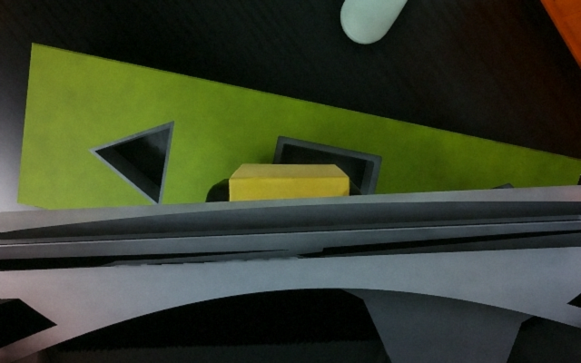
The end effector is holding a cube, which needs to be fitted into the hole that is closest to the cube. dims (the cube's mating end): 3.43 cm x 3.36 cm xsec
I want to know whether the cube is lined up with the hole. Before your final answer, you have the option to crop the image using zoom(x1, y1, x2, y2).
zoom(150, 40, 430, 320)
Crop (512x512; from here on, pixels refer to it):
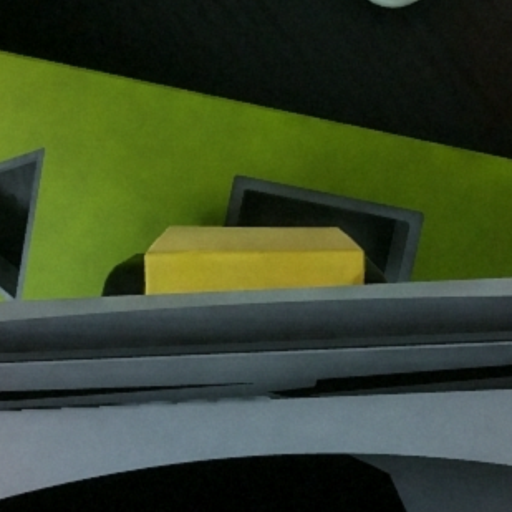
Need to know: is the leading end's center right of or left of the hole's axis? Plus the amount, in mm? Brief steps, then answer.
Leading end at [255, 309], hole at [310, 287]
Gap along the axis ≈ 5.9 mm
Pushed straight in, it lands at [255, 302]
Its miss has a component of 55.1 px left
Scale that way ≈ 4.86 px/mm
Offset = 55.1 / 4.86 = 11.3 mm
Answer: left, 11.3 mm
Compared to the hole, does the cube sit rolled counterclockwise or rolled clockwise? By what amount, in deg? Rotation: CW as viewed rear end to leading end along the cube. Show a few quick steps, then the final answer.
Across its leading end, its midline runs from [169, 309] to [341, 309]
Matched to the hole, that would run from [170, 292] to [339, 326]
So it's rolled about 11° counterclockwise
Answer: counterclockwise, 11 degrees
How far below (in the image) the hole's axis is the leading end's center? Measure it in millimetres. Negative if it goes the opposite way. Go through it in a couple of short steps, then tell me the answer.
Leading end at [255, 309], hole at [310, 287]
Gap along the axis ≈ 5.9 mm
Pushed straight in, it lands at [255, 302]
Its miss has a component of 15.2 px down in the image
Scale that way ≈ 4.75 px/mm
Offset = 15.2 / 4.75 = 3.2 mm
Answer: 3.2
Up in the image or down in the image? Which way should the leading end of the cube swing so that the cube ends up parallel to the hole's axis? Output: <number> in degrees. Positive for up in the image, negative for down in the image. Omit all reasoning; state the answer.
1
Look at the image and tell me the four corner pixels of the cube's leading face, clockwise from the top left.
[168, 225], [343, 226], [339, 390], [169, 389]
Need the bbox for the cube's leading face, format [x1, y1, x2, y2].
[168, 225, 343, 390]
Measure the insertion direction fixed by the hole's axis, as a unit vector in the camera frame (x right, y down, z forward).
[0.00, -0.17, 0.98]
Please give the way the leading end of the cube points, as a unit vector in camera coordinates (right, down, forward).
[-0.01, -0.16, 0.99]
